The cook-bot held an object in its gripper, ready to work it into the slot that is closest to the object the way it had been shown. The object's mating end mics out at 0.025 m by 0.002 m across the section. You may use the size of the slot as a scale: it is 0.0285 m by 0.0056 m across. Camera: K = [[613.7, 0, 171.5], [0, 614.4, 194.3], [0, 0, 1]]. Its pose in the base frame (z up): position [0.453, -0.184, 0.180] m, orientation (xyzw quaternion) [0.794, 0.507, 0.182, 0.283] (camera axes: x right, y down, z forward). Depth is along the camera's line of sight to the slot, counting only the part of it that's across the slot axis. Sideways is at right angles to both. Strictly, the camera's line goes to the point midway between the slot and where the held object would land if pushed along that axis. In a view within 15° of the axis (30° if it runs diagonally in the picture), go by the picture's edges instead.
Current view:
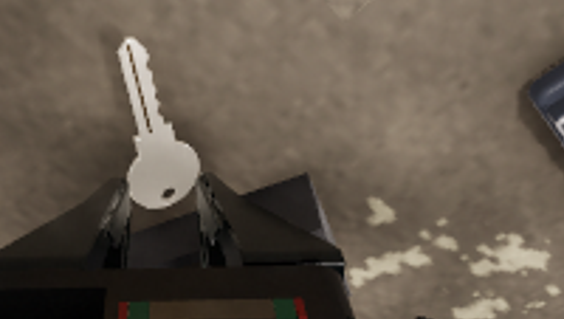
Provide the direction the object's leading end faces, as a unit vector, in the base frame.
[0.97, -0.24, -0.05]
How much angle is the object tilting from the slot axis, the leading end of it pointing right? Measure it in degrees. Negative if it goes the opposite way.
-12
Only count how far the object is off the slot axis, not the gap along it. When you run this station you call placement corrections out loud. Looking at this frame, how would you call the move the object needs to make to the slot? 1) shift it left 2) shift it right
1
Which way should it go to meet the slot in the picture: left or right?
Left
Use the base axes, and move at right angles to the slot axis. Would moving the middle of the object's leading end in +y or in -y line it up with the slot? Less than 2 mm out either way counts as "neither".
-y
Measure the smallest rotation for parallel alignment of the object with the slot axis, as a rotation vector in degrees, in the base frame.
[0, -3, 14]
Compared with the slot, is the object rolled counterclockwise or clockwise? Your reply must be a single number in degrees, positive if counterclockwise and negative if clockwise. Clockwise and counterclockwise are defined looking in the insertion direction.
24
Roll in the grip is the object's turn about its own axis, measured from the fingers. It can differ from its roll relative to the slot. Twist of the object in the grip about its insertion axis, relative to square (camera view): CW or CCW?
CCW
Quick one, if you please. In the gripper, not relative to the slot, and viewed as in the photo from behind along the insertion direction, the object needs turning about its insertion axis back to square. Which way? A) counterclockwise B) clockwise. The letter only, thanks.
B
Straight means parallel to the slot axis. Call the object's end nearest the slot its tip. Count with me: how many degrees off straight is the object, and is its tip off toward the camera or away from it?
8 degrees, away from the camera.
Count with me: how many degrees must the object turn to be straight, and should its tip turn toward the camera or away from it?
8 degrees, toward the camera.
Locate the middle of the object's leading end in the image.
(171, 203)
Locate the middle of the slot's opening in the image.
(185, 260)
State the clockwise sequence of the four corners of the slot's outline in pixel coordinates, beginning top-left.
(150, 266), (222, 242), (223, 253), (149, 277)
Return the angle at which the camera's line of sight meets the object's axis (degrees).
48°
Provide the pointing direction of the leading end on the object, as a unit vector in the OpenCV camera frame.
[0.19, 0.73, 0.66]
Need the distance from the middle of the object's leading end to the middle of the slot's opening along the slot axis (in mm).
25.5 mm
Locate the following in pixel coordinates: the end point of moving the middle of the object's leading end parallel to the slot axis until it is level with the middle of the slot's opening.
(201, 252)
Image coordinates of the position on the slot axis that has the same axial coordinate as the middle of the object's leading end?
(154, 211)
